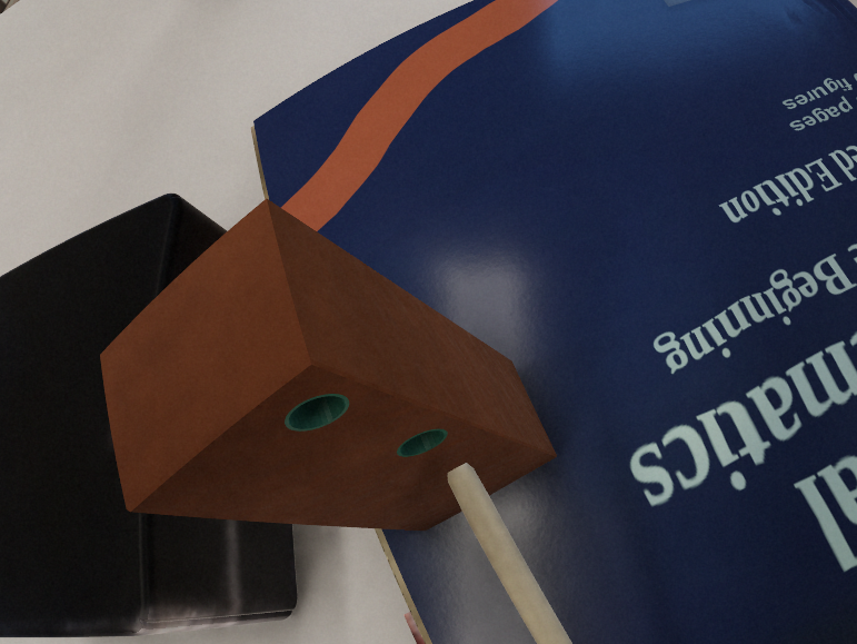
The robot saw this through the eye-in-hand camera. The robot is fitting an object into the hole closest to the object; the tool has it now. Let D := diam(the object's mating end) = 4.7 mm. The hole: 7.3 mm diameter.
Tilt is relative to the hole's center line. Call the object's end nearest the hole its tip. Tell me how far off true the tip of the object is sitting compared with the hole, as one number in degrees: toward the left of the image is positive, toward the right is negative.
4°
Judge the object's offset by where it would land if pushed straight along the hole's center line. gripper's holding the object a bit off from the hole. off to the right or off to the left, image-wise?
to the right
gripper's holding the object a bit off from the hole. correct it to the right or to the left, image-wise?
to the left
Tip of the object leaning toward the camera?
Yes
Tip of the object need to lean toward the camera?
No
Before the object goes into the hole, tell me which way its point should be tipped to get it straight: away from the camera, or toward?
Away
